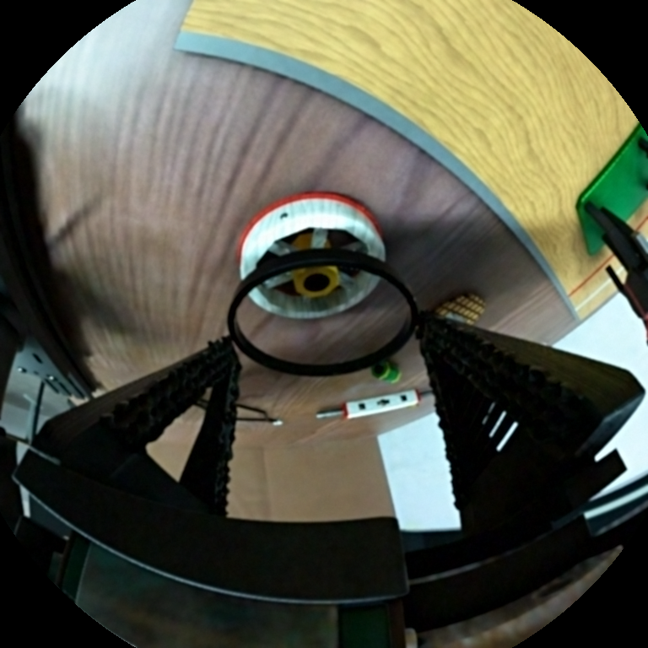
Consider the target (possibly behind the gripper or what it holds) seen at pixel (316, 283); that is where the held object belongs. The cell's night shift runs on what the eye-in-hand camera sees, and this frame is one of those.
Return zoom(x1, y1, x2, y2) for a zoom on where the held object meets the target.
zoom(190, 150, 440, 400)
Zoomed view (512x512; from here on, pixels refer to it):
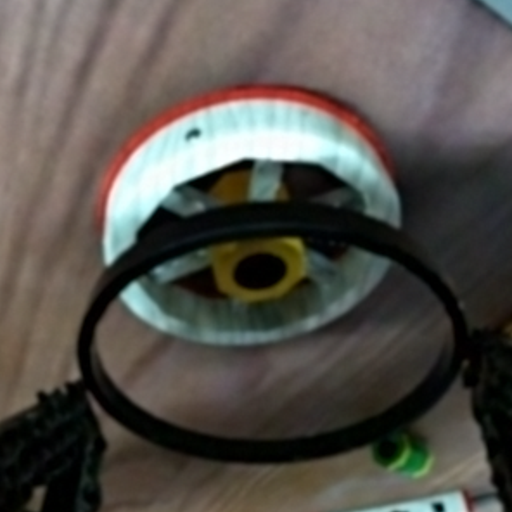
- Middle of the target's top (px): [259, 272]
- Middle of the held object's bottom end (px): [272, 354]
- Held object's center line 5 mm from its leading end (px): [273, 376]
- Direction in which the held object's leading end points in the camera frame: [-0.04, -0.80, 0.60]
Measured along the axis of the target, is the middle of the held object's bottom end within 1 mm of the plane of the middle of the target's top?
No
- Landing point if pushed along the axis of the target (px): [256, 273]
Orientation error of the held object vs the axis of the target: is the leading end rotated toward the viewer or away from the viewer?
Away
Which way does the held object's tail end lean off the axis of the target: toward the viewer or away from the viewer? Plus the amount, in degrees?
4 deg toward
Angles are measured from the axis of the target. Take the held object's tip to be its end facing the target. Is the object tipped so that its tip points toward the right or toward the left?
Its tip points toward the right.
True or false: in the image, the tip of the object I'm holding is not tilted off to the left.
True
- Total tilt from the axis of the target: 8 deg
